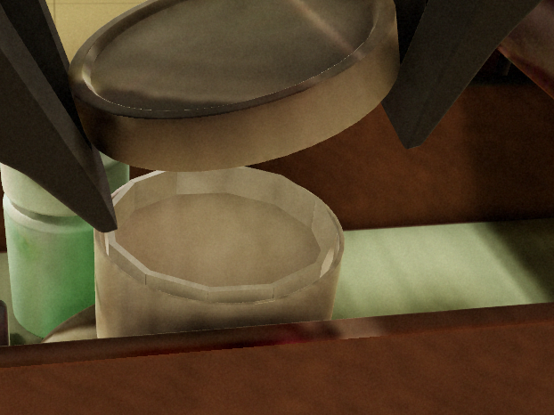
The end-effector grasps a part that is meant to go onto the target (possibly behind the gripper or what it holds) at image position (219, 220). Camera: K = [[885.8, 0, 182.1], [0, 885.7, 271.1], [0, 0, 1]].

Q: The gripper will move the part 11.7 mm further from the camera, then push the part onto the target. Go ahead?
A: No. Tilt the part's upper end 15 degrees to the right and 2 degrees further from the camera, pivoting on its leading end. Then make that move, and push it straight on.

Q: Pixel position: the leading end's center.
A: (236, 83)

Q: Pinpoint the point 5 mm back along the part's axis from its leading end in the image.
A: (230, 56)

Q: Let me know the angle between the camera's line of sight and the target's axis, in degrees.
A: 57 degrees

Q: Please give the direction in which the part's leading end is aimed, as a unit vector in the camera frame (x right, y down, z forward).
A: [0.22, 0.77, 0.60]

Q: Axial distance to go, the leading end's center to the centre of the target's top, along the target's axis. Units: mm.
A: 34.9 mm

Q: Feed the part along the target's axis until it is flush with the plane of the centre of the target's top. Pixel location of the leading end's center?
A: (222, 254)

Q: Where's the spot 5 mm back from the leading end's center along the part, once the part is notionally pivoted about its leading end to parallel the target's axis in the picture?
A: (239, 55)

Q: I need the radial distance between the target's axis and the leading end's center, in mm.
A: 11.7 mm
